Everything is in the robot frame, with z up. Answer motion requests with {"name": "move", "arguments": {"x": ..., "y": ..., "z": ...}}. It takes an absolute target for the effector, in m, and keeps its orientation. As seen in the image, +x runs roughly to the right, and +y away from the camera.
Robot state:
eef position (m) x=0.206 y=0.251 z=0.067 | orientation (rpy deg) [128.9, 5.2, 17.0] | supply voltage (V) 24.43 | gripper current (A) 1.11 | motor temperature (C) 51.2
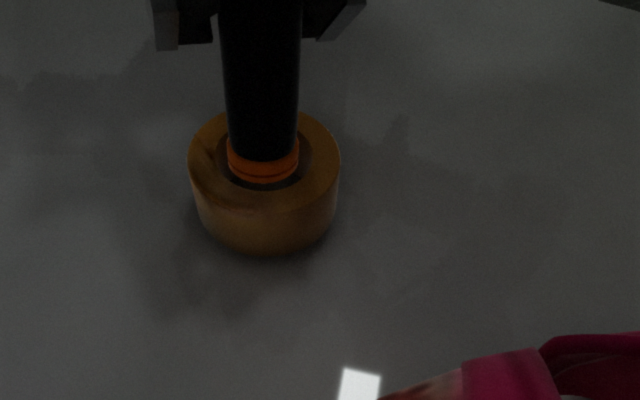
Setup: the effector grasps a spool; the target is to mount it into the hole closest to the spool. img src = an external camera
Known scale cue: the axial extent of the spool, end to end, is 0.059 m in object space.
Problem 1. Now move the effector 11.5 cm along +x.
{"name": "move", "arguments": {"x": 0.321, "y": 0.251, "z": 0.067}}

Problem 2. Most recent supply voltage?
24.43 V
